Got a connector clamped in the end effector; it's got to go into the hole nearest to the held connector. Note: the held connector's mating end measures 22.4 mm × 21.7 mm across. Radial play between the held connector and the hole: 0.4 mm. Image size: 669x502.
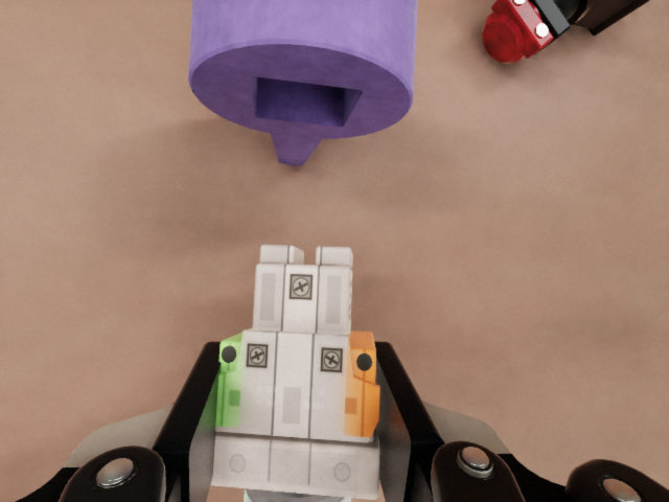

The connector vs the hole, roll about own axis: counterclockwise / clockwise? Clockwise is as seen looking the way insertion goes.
Counterclockwise

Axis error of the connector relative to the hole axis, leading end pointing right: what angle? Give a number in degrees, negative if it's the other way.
0

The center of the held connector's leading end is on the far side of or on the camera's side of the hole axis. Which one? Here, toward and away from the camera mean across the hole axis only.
Far side

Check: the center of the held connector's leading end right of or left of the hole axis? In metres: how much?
Right, 0.0032 m

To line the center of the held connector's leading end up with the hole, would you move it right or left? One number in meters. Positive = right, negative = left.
-0.0032

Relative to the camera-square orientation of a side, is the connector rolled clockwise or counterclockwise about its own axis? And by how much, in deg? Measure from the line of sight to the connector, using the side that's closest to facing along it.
Counterclockwise, 9°

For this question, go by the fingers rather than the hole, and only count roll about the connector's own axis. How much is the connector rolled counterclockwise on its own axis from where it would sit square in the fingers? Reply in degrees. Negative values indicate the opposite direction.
12

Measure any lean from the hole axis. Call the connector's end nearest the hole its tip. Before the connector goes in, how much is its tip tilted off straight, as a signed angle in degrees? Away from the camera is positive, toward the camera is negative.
+4°

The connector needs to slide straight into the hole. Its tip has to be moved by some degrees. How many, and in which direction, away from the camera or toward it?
4 degrees, toward the camera.

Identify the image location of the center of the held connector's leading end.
[309, 248]

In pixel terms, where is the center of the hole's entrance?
[303, 105]

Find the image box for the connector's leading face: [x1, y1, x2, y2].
[259, 243, 353, 252]

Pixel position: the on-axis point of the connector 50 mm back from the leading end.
[300, 446]

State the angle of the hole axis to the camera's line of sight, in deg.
68°

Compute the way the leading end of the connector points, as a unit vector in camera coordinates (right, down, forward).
[0.04, -1.00, 0.08]

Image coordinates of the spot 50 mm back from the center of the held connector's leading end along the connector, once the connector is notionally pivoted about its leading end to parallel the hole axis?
[300, 438]

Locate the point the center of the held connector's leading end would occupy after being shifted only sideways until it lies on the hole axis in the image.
[296, 247]

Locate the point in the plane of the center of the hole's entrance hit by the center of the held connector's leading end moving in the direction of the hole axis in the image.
[315, 122]

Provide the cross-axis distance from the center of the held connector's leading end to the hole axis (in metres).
0.0107 m
